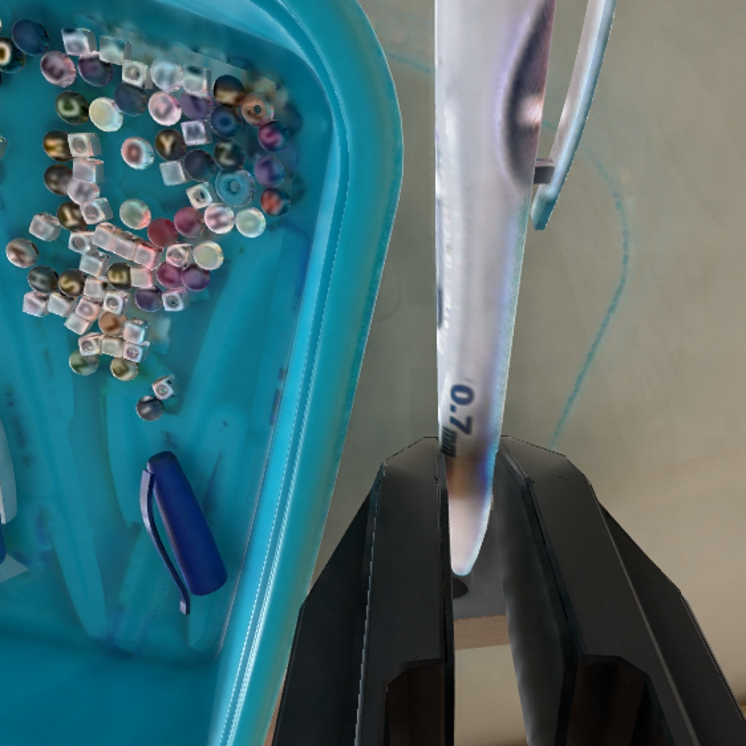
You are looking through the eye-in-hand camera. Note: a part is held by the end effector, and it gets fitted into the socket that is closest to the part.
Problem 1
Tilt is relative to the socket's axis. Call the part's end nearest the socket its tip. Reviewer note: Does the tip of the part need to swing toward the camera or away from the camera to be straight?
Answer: The tip needs to swing 13° away from the camera.
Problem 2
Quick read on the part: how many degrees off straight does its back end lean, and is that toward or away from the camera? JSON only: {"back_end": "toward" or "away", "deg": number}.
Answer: {"back_end": "away", "deg": 13}
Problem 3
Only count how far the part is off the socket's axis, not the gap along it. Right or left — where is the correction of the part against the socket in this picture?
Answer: Left
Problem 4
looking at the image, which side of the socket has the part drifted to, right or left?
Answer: right
